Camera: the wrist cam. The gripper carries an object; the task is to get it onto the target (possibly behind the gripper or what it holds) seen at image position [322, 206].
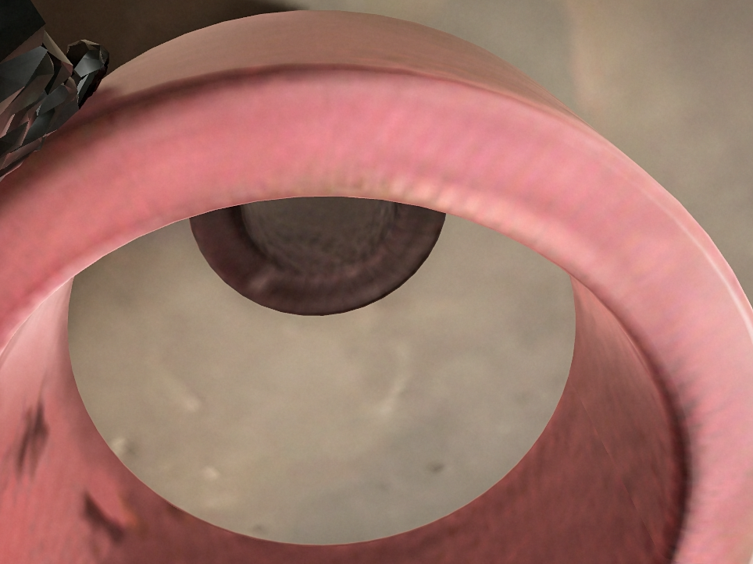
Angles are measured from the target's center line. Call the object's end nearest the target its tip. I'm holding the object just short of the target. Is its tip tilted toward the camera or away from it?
Away from the camera.
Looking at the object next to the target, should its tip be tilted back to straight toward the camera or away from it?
Its tip should be tilted back toward the camera.
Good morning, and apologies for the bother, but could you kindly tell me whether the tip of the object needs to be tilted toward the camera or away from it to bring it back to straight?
Toward
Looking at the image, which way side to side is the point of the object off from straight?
Right
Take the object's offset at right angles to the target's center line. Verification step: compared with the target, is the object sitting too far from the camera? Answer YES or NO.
YES
